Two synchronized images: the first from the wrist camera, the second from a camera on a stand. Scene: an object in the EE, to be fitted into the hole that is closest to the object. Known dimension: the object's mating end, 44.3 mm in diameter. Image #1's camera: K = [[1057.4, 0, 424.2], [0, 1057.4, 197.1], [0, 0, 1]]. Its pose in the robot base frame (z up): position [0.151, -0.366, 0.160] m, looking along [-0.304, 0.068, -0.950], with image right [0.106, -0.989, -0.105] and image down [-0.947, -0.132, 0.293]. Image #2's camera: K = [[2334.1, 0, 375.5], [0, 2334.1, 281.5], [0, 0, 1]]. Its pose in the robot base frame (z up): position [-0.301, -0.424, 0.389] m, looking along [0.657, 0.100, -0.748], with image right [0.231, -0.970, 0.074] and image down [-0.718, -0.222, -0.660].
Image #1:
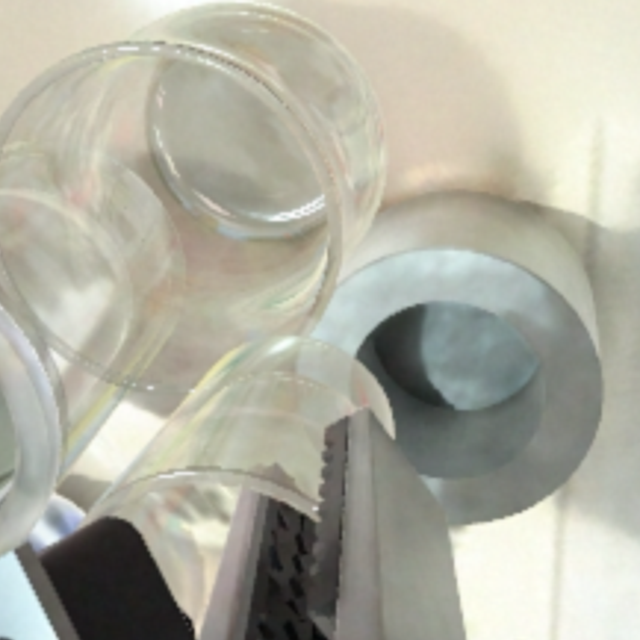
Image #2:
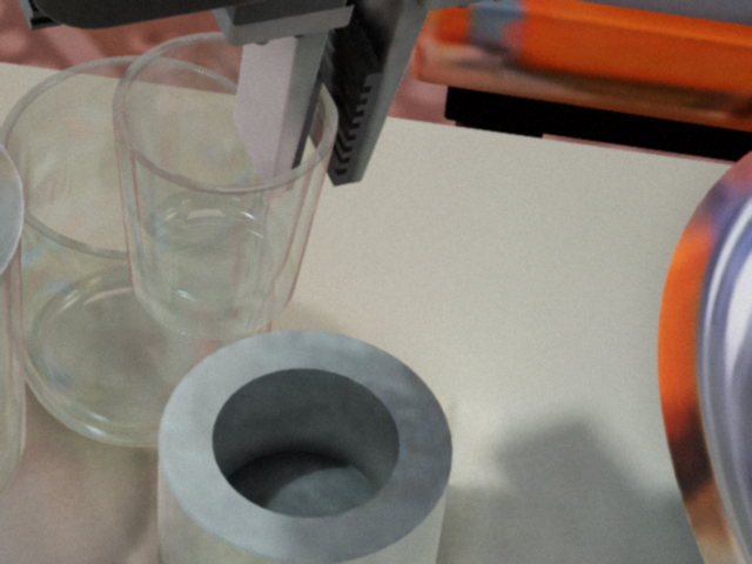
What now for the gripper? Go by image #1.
Shift the object 28.3 mm right and 5.1 mm away from the camera. Then slide it straight in.
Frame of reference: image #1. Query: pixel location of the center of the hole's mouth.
(446, 392)
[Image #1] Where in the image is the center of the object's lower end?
(295, 422)
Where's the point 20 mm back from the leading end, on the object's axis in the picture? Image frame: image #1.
(273, 480)
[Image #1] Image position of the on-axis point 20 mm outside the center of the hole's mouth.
(438, 437)
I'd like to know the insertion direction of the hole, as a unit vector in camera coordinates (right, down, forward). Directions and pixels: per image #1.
[0.10, -0.29, 0.95]
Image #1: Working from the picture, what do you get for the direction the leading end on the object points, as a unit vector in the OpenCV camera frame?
[0.07, -0.30, 0.95]
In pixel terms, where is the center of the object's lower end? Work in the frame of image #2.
(212, 278)
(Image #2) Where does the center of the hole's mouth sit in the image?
(306, 441)
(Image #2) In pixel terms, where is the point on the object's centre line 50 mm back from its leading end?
(224, 127)
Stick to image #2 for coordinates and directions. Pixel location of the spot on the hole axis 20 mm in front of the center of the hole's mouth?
(310, 388)
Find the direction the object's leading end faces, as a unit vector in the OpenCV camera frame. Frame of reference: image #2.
[-0.10, 0.65, 0.75]
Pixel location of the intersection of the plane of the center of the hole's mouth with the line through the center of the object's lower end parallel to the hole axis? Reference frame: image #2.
(209, 385)
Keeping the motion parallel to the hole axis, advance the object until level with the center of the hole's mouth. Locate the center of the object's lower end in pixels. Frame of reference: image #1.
(333, 336)
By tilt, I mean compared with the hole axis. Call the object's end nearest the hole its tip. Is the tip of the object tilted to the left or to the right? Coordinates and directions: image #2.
The tip is tilted to the left.
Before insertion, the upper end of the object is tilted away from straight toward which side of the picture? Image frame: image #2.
Right
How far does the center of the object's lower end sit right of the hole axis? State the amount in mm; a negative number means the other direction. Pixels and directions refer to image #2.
-24.2
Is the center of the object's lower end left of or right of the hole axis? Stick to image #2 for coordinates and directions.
left
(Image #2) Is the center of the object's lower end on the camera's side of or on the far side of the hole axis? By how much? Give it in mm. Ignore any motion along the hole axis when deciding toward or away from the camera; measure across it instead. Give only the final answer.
far side, 15.6 mm
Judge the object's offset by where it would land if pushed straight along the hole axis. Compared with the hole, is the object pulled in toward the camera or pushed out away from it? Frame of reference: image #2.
Pushed out
